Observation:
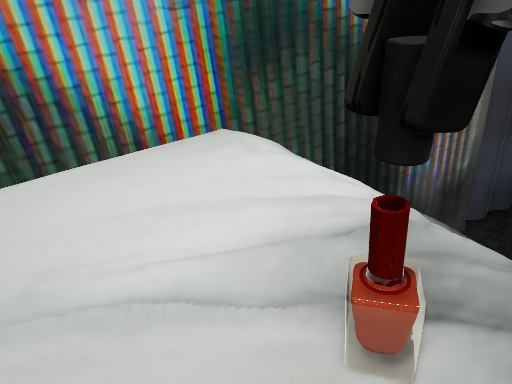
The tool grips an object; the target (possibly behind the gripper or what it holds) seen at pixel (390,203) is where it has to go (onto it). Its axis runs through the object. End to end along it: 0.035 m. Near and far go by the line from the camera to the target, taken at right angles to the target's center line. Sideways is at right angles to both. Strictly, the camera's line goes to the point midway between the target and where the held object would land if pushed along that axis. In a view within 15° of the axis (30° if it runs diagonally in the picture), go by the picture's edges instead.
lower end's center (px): (400, 155)
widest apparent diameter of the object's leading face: 56 px
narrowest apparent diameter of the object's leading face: 20 px
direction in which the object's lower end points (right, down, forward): [0.06, 0.87, 0.49]
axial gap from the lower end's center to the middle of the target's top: 15.2 mm
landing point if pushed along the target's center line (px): (396, 196)
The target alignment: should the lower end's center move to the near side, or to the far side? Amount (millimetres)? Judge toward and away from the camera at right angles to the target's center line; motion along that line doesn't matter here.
near side, 5.2 mm
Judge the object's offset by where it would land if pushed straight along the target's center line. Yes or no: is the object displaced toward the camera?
No
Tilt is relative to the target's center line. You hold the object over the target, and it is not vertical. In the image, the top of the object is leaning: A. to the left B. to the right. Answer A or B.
B
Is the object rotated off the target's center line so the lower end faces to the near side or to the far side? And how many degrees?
far side, 1 degree
